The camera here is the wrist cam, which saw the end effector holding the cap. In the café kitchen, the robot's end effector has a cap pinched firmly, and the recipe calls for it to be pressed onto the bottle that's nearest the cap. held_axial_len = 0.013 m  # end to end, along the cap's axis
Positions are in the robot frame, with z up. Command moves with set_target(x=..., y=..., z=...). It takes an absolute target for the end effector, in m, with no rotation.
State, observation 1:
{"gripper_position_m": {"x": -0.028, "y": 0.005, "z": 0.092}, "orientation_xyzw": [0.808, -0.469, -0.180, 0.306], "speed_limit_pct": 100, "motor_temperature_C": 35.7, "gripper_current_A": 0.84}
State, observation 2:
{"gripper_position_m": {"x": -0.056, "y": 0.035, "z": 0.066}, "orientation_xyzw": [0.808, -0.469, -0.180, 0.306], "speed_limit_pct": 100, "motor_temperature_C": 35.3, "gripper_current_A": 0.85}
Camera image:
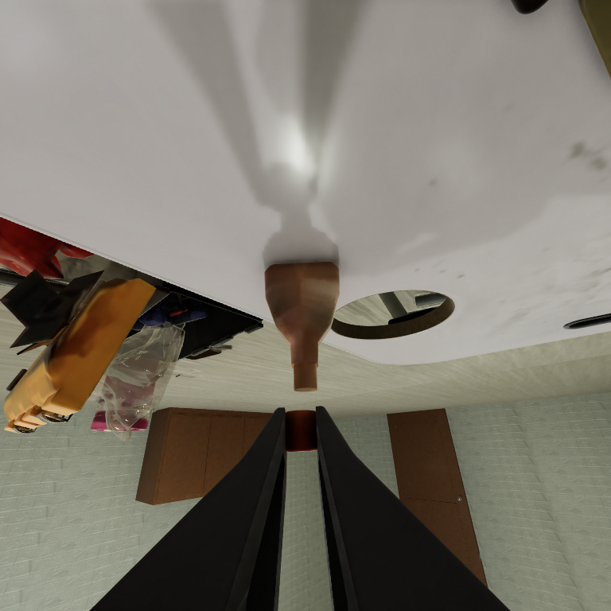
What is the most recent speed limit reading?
100%
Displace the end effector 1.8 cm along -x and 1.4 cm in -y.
set_target(x=-0.074, y=0.021, z=0.066)
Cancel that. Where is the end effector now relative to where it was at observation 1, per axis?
{"x": -0.028, "y": 0.030, "z": -0.026}
